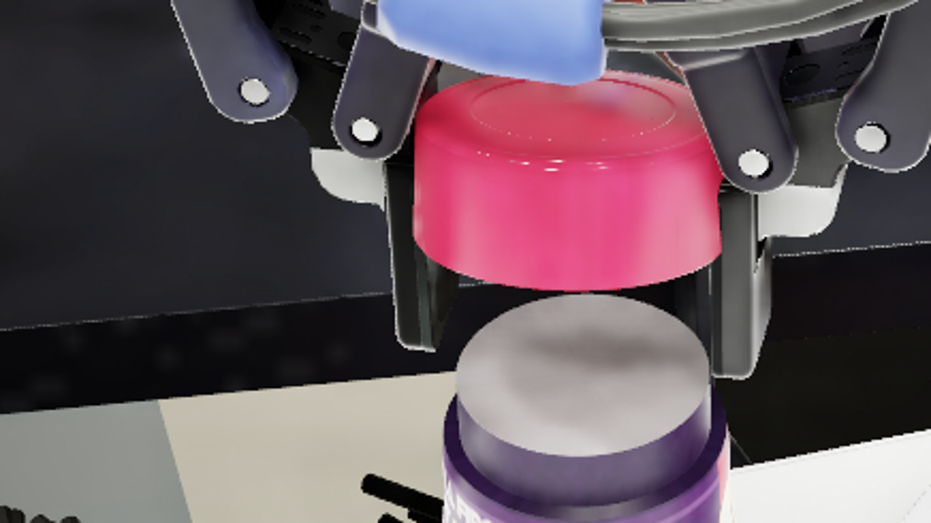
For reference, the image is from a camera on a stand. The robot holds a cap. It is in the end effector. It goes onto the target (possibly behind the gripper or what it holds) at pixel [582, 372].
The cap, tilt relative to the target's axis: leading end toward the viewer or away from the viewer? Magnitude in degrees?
toward, 16°
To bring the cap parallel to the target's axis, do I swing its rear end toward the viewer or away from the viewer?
toward
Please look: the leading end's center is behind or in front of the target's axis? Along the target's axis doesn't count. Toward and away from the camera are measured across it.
behind
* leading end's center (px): [570, 234]
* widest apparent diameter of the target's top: 251 px
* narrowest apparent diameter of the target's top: 159 px
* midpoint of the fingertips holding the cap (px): [586, 346]
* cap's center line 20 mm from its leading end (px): [572, 116]
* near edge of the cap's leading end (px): [575, 291]
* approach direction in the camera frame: [0.05, 0.80, 0.59]
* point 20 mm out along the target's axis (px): [578, 276]
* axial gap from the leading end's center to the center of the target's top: 27.1 mm
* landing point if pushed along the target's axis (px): [576, 365]
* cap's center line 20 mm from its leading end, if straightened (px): [566, 132]
